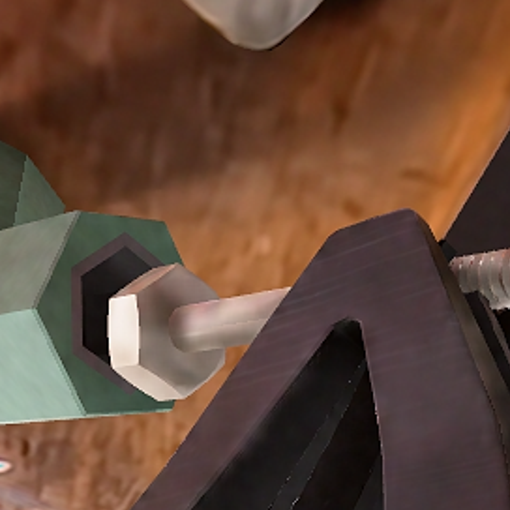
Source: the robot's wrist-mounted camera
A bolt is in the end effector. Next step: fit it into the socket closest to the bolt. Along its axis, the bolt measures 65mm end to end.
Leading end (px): (152, 334)
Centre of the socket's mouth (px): (127, 312)
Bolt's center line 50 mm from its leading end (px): (480, 282)
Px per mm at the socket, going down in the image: 7.3
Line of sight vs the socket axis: 42°
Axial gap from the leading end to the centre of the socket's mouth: 8.9 mm
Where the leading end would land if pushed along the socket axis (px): (107, 341)
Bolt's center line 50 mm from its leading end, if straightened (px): (487, 286)

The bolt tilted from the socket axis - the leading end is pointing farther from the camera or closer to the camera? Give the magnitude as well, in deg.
Farther, 1°

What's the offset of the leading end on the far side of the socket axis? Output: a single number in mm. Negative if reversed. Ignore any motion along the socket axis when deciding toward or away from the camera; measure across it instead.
-4.3

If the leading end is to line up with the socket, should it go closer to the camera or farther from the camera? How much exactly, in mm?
Farther, 4.3 mm

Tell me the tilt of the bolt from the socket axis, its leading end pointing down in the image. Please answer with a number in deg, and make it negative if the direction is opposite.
1

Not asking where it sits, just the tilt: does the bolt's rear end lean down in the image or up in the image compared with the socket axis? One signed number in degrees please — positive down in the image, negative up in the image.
-1
